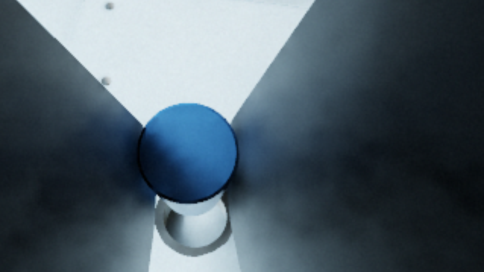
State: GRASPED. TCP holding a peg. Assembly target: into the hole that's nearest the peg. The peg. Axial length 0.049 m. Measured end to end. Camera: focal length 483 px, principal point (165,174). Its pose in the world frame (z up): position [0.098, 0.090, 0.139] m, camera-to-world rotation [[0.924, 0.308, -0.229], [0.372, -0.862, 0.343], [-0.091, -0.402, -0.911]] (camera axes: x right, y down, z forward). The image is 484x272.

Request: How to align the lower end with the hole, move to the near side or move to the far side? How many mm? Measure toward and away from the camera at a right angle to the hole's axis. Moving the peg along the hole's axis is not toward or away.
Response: near side, 4.6 mm

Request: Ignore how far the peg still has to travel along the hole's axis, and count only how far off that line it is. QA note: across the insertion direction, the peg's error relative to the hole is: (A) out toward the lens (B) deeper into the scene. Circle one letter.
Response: B

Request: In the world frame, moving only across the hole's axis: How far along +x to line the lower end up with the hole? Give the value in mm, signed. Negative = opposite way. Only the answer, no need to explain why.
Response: 2.0

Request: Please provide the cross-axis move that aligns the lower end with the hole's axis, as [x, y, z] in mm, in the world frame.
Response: [2.0, -4.1, 0.0]

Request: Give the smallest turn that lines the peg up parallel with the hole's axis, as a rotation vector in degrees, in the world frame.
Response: [-15, -7, 0]

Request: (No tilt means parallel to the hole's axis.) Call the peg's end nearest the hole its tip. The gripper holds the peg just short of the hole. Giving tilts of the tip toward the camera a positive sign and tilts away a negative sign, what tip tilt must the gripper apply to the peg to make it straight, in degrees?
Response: +17°

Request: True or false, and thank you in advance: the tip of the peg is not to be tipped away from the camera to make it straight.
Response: True

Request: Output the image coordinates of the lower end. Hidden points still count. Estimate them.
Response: (191,185)

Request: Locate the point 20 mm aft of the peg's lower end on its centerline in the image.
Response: (190,175)

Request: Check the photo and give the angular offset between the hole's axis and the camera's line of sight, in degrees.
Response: 19 degrees

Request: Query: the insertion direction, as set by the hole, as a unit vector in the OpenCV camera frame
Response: [0.09, 0.40, 0.91]

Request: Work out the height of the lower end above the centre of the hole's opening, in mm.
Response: 10.9 mm

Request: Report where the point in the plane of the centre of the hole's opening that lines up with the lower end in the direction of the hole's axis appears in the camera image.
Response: (193,200)

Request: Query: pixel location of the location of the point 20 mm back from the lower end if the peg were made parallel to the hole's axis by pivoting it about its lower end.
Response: (187,149)

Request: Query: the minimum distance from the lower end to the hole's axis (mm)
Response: 4.6 mm
